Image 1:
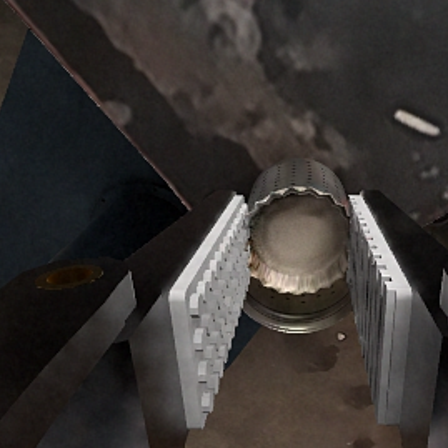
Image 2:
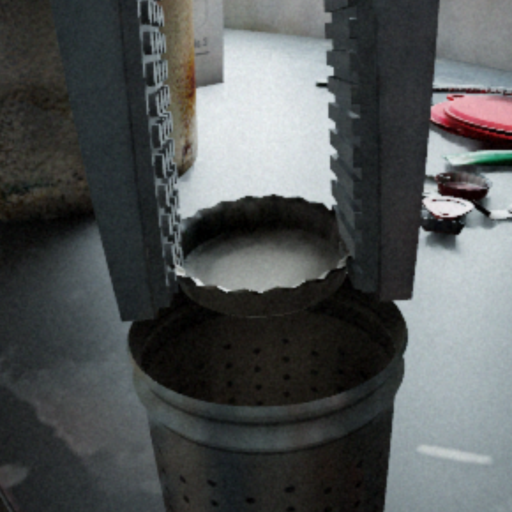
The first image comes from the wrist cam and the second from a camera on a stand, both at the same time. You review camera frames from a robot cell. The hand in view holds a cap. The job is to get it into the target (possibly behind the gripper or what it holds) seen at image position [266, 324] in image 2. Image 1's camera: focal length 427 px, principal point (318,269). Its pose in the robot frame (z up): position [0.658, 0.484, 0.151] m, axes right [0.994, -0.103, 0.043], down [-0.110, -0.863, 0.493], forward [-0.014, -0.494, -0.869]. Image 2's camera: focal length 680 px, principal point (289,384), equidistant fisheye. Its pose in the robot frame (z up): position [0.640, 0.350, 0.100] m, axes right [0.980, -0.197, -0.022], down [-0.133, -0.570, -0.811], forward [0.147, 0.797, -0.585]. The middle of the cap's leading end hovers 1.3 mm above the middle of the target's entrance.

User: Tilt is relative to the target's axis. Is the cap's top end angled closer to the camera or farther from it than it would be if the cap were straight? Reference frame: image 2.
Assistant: It's angled closer to the camera.
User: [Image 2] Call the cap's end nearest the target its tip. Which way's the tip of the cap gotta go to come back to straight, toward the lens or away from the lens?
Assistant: Toward
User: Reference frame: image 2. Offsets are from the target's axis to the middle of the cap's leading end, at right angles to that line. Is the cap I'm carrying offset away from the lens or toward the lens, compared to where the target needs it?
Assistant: It's offset away from the lens.
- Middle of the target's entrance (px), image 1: (298,276)
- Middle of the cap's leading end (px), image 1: (298,233)
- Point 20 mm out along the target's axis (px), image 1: (298,321)
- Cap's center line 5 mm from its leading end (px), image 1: (298,243)
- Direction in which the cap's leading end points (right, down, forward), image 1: [-0.03, -0.57, 0.82]
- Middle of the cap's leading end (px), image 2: (262,272)
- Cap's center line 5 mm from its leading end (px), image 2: (260,243)
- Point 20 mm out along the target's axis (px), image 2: (260,182)
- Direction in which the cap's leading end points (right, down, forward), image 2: [0.03, 0.75, 0.66]
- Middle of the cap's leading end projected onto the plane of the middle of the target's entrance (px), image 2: (262,280)
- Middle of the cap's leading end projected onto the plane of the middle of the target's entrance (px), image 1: (298,231)
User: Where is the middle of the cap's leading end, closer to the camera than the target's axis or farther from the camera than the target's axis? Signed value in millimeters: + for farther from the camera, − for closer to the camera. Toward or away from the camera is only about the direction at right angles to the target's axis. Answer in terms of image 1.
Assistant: -13.1
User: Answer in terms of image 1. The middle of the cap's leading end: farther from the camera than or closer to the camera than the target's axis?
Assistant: Closer
